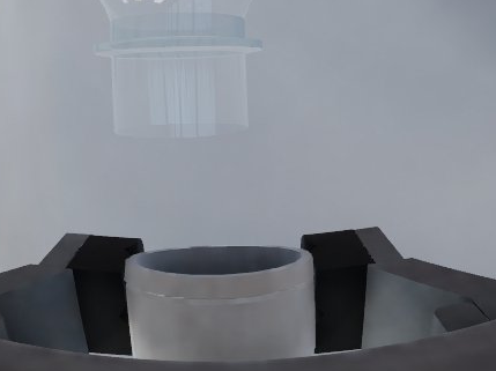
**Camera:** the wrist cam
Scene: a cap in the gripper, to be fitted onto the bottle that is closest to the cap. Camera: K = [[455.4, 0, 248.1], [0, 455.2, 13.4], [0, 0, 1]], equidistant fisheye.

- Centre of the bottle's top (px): [178, 55]
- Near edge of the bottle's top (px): [175, 49]
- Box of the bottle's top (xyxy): [94, 49, 262, 60]
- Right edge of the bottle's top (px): [261, 52]
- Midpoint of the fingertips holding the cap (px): [223, 267]
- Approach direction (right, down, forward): [-0.05, -0.99, 0.14]
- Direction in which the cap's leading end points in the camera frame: [-0.05, -0.94, 0.35]
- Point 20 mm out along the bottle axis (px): [182, 157]
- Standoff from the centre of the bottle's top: 35.2 mm
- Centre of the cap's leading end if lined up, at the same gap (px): [187, 230]
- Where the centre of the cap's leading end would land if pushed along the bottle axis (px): [207, 48]

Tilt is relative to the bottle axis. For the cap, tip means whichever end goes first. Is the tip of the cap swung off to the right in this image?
Yes.

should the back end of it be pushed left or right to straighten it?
right

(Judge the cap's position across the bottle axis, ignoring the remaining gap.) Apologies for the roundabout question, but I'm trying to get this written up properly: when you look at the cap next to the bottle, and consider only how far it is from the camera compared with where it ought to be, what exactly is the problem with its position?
It's too close to the camera

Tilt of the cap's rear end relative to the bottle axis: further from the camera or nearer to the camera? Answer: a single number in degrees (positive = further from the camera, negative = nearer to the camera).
-12

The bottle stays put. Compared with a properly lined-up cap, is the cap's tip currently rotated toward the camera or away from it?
The tip is rotated 12° away from the camera.

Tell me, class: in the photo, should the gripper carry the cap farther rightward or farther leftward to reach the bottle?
It should carry it farther leftward.

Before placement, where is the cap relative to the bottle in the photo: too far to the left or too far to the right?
It's too far to the right.
